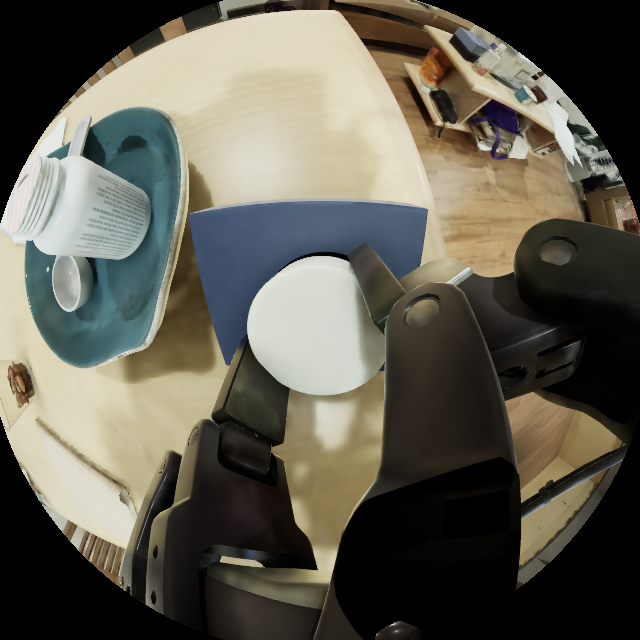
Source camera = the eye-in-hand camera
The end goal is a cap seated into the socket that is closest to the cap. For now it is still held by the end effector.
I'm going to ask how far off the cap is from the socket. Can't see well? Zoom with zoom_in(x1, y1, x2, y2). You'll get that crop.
zoom_in(220, 210, 460, 450)
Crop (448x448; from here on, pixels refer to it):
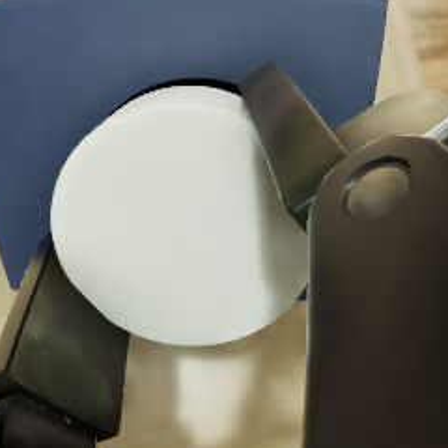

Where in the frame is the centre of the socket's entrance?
[197, 186]

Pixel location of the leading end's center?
[191, 201]

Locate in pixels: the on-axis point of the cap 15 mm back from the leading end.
[182, 238]

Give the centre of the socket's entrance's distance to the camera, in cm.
8.7 cm

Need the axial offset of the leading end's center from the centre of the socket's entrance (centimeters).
0.61 cm

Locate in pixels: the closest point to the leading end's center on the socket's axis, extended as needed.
[196, 202]

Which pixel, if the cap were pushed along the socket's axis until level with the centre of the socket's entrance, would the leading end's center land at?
[192, 185]

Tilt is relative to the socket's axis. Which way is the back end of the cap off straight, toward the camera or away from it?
Toward the camera, by 9°.

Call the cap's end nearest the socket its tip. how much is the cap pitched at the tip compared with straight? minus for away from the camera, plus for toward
-9°

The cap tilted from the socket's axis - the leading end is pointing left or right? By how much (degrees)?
Right, 4°

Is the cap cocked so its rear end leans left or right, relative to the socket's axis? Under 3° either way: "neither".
Left

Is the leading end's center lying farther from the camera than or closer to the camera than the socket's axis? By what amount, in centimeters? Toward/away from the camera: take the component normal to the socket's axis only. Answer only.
Closer, 0.02 cm
